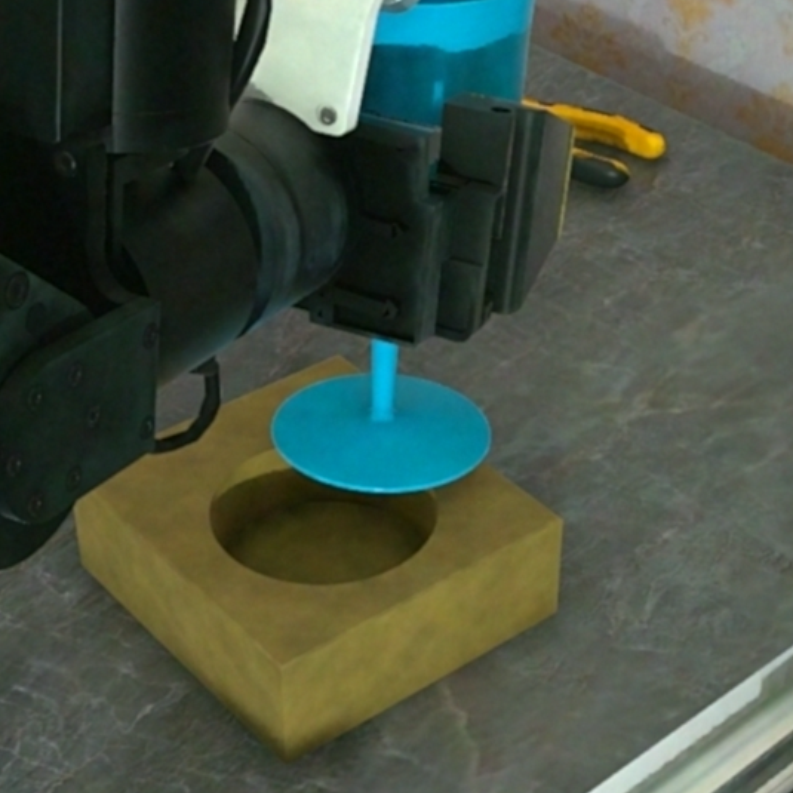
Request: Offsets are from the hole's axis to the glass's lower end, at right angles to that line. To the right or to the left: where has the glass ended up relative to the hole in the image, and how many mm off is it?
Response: To the right, 20.2 mm
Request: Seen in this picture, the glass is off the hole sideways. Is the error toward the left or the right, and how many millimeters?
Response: Toward the right, 20.2 mm
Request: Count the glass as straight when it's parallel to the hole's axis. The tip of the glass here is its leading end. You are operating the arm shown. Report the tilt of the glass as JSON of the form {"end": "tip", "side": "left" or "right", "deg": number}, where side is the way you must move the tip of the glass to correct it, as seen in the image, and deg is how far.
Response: {"end": "tip", "side": "right", "deg": 2.7}
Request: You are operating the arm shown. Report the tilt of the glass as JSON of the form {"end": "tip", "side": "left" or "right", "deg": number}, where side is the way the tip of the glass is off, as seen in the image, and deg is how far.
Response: {"end": "tip", "side": "left", "deg": 2.7}
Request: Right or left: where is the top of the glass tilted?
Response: right
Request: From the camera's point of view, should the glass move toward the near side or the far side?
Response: Toward the near side.
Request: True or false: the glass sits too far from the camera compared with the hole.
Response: True
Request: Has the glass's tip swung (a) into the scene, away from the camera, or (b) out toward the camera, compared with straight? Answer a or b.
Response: b
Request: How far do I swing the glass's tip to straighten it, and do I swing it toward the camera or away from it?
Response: 4.7°, away from the camera
